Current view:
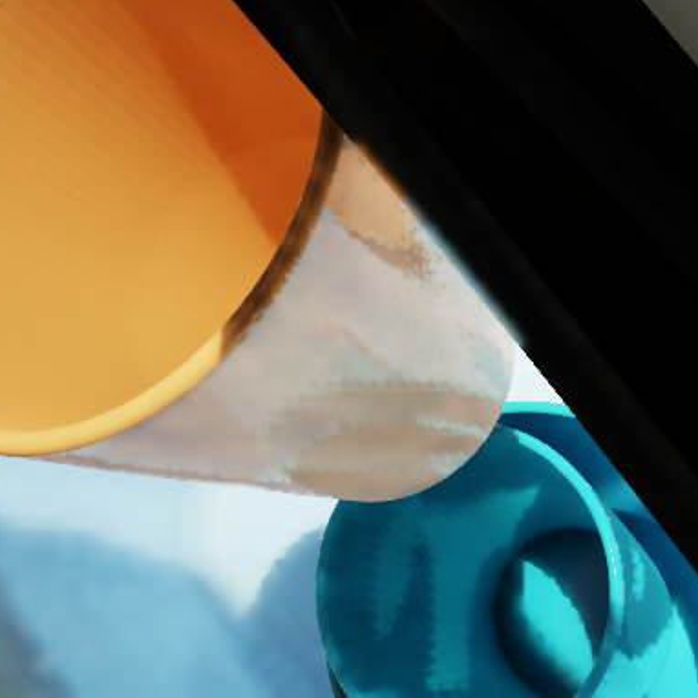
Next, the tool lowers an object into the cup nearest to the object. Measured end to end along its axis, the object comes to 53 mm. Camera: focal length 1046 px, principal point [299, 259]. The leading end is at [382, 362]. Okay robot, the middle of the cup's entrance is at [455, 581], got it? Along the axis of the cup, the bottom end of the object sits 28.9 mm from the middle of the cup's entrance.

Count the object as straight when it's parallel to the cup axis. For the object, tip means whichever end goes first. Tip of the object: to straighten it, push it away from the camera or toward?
Toward

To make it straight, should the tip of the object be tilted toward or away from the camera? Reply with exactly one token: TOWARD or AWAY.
TOWARD

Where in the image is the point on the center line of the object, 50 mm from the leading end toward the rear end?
[93, 169]

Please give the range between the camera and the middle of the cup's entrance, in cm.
13.8 cm

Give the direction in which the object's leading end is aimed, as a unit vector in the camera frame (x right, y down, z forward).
[0.47, 0.35, 0.81]

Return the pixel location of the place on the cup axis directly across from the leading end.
[347, 550]

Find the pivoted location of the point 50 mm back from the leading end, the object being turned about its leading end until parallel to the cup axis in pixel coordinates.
[71, 167]

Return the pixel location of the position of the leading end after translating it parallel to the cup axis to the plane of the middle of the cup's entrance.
[479, 423]
